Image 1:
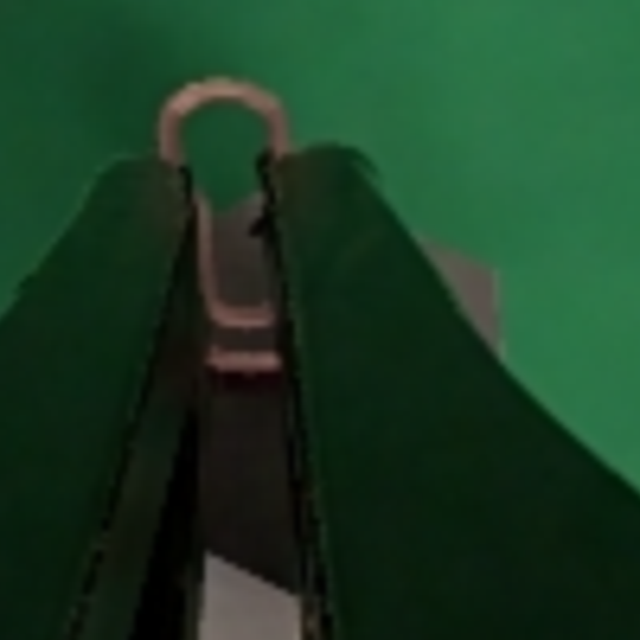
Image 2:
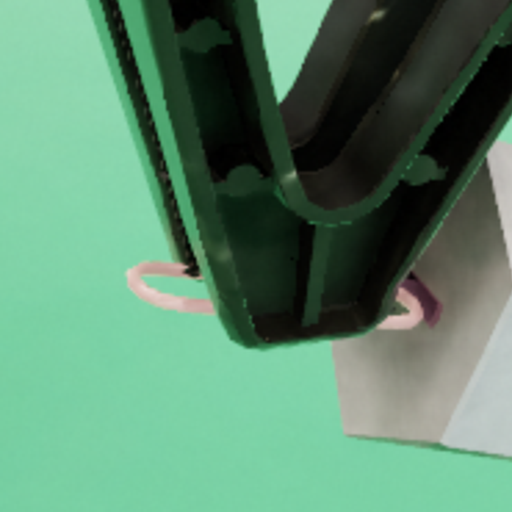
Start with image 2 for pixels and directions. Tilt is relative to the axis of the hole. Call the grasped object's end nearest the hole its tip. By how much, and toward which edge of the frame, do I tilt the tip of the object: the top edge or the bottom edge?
5° toward the bottom edge
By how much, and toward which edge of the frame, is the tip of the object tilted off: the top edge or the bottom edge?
5° toward the top edge
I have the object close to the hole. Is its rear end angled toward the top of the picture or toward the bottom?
Bottom
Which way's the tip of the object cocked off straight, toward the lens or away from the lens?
Toward
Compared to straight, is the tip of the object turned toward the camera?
Yes
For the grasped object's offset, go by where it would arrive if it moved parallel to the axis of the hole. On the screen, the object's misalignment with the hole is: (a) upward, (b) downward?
(b) downward
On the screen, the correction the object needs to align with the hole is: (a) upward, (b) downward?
(a) upward
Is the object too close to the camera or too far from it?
Too close
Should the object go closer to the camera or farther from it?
Farther
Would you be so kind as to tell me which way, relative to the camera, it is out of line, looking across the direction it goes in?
Toward the camera
